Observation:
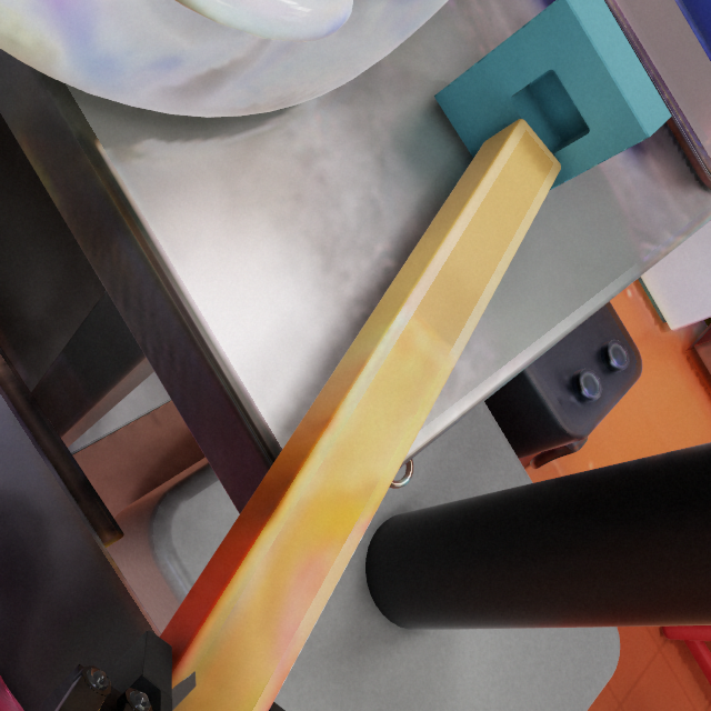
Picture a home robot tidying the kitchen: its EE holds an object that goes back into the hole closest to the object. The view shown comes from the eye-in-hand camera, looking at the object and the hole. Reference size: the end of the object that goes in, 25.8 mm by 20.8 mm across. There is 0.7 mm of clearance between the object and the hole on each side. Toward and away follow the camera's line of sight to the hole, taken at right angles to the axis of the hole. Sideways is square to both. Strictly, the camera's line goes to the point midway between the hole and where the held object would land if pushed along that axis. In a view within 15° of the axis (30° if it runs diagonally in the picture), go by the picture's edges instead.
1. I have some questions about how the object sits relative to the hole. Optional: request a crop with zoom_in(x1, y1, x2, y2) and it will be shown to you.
zoom_in(310, 10, 660, 360)
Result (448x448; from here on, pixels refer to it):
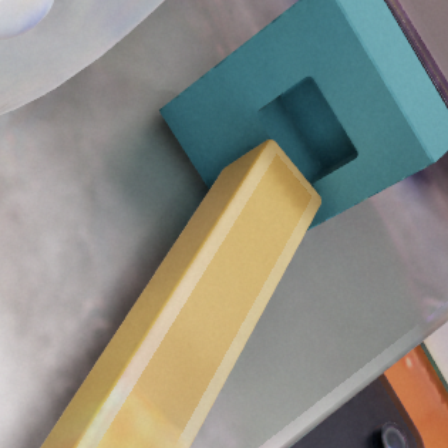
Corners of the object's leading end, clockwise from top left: (223, 167), (272, 134), (325, 198), (274, 226)
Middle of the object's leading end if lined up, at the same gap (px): (301, 137)
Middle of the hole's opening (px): (306, 133)
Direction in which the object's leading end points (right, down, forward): [0.45, -0.70, 0.55]
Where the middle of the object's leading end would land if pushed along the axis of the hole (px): (278, 178)
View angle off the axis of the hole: 33.2°
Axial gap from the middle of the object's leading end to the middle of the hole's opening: 3.2 mm
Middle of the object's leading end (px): (273, 182)

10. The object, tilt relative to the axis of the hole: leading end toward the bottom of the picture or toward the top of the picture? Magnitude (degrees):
Up, 13.3°

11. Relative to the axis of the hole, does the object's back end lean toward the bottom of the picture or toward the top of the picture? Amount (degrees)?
Down, 13.3°

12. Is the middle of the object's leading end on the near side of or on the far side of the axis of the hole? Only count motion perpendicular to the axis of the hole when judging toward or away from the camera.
Far side
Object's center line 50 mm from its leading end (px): (213, 284)
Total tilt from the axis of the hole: 13.3°
